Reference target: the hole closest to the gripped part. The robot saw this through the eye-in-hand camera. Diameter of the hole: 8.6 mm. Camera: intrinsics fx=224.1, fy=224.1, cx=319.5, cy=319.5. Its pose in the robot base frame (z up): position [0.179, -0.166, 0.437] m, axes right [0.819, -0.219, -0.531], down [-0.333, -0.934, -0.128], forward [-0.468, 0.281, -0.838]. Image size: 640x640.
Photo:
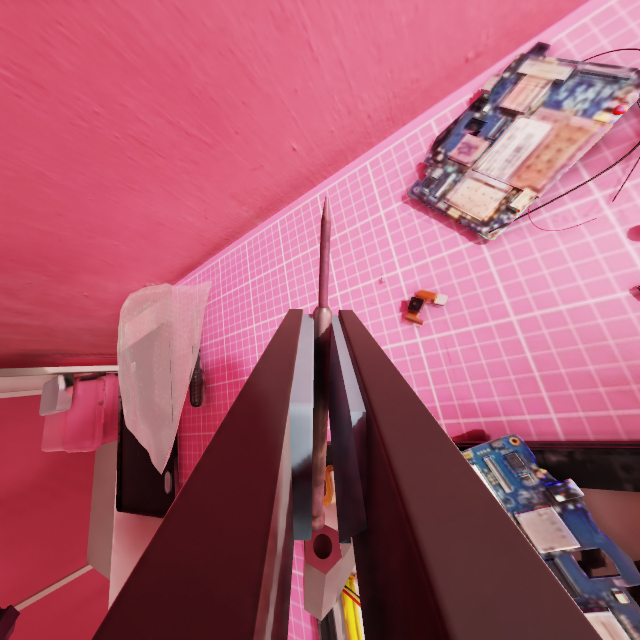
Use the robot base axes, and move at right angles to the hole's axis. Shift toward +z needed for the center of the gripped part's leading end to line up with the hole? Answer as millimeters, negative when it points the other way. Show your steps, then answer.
Move to the right ≈ 3.9 mm, along [0.82, -0.30, -0.48]
Move further from the camera ≈ 5.3 mm, along [-0.24, 0.59, -0.77]
z: 3.9 × -0.48 + 5.3 × -0.77 = -6.0 mm
Final answer: -6.0
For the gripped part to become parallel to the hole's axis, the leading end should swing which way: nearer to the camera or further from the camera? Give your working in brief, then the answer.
If it were straight, the gripped part would be seen about 26° from end-on
It's seen about 30° from end-on
Its rear end leans 30 - 26 = 4° further from the camera, so its leading end points nearer to the camera
Final answer: further
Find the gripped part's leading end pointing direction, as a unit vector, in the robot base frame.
[-0.49, -0.80, -0.36]
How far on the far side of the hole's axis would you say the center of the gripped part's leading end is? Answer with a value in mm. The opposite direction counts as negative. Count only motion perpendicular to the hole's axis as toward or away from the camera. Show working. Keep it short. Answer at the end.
Leading end at (314, 520), hole at (322, 546)
Gap along the axis ≈ 28.9 mm
Pushed straight in, it lands at (312, 560)
Its miss has a component of 16.1 px nearer to the camera
Scale that way ≈ 3.07 px/mm
Offset = 16.1 / 3.07 = 5.2 mm
Final answer: -5.2
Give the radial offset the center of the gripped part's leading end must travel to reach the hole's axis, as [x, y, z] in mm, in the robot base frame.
[1.9, 1.9, -5.9]
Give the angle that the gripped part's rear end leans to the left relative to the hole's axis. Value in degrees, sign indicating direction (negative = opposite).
1
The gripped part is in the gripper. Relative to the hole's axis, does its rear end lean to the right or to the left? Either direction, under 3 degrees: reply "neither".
neither
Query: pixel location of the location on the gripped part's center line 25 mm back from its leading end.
(316, 471)
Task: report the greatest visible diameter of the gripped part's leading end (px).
23 px
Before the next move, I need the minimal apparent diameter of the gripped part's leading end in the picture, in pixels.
20 px
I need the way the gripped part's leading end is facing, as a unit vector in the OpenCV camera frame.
[-0.03, 0.95, 0.30]
